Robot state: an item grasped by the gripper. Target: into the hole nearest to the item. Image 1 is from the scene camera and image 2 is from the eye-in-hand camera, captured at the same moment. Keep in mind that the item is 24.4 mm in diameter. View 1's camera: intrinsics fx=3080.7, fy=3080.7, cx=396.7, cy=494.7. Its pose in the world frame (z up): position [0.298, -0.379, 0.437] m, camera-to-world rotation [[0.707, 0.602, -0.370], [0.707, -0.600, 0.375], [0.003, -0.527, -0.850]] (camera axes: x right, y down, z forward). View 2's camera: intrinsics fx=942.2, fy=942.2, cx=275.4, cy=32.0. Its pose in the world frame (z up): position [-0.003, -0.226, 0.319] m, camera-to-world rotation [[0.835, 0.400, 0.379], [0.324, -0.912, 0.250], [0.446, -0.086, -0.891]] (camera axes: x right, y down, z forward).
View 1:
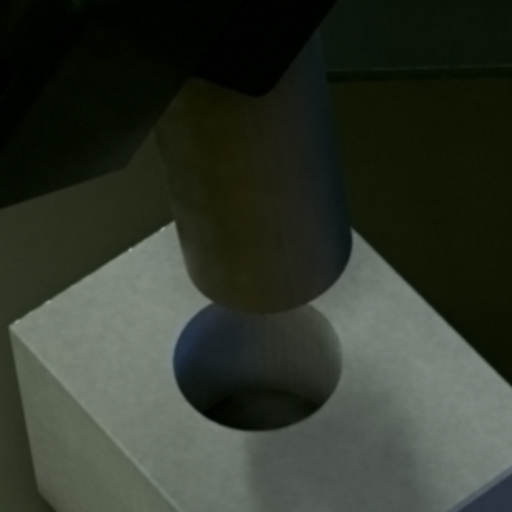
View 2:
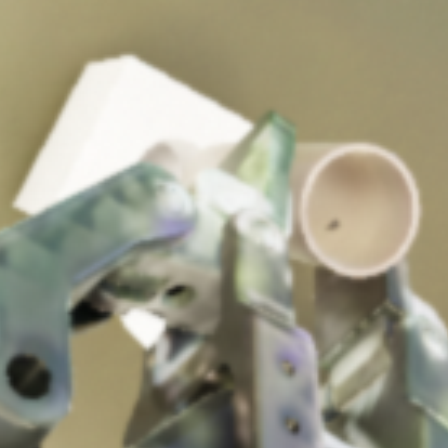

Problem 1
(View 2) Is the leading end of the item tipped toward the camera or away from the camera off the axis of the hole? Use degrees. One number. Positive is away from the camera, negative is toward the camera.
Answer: 7

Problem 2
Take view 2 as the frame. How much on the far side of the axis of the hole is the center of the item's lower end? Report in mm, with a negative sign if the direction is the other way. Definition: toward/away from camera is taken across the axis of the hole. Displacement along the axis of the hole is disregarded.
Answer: 3
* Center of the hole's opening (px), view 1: (258, 360)
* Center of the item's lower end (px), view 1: (268, 248)
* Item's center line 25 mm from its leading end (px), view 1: (245, 131)
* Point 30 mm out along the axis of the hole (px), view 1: (250, 242)
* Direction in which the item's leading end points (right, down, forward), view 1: [0.09, 0.58, 0.81]
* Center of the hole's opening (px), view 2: (174, 181)
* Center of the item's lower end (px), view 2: (223, 187)
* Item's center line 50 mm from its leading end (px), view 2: (287, 198)
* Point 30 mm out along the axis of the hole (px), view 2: (212, 187)
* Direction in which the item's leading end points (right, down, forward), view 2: [-0.34, 0.11, 0.93]
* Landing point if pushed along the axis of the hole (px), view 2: (183, 181)
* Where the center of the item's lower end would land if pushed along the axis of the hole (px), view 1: (274, 367)
